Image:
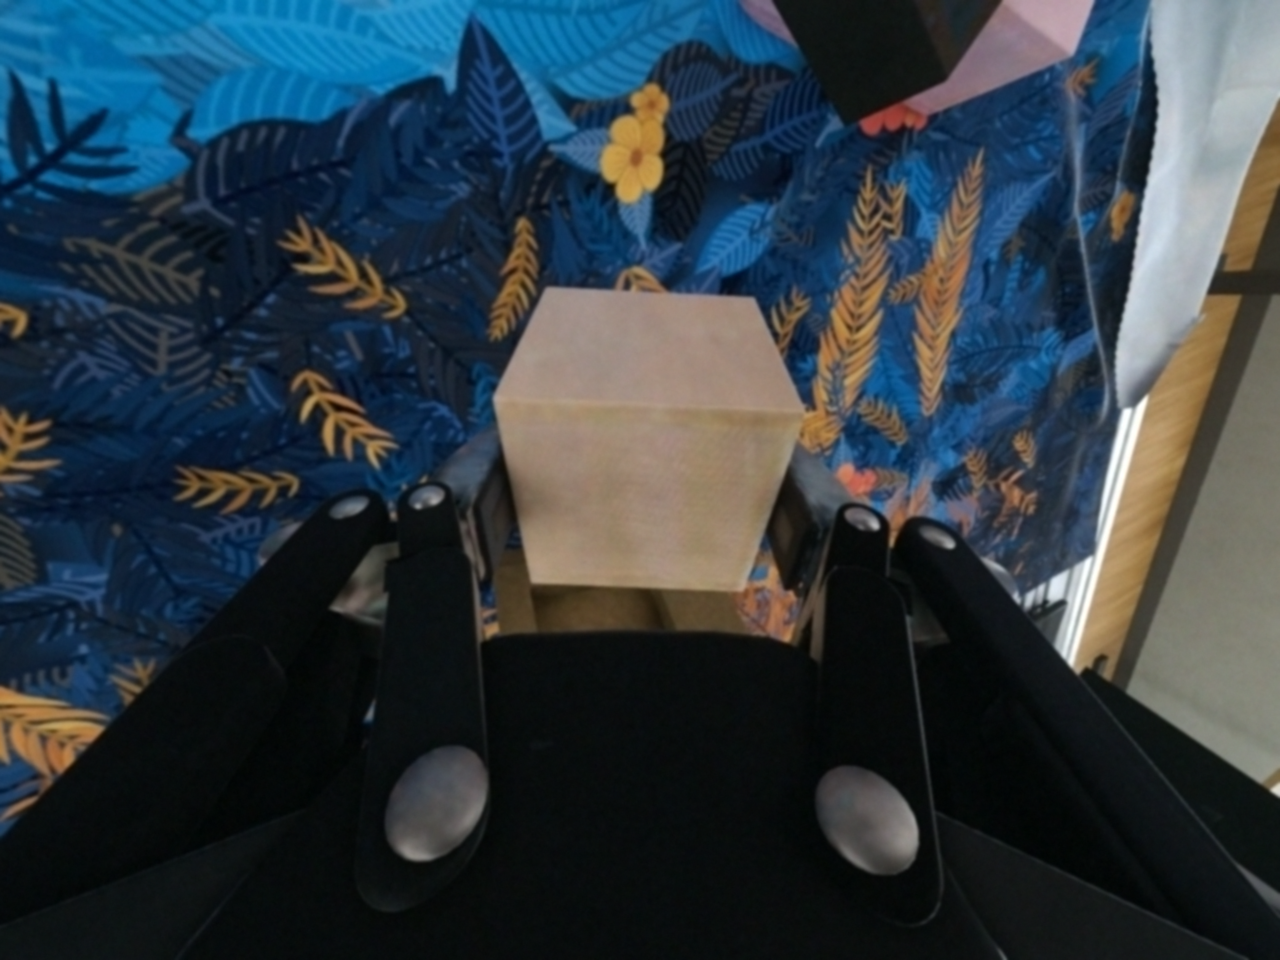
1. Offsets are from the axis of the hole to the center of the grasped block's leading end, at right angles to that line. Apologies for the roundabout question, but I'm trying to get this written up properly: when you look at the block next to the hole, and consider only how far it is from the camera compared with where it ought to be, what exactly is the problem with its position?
It's too far from the camera
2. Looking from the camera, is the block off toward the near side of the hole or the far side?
Far side
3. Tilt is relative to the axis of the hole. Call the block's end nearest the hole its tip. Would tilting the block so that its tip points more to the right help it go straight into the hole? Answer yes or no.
no
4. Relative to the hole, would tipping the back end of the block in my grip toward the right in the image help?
Yes
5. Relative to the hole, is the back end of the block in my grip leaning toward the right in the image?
No
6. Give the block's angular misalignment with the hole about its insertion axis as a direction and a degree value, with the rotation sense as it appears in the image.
clockwise 19.9 deg
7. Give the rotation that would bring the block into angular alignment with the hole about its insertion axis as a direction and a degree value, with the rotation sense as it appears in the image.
anticlockwise 19.9 deg
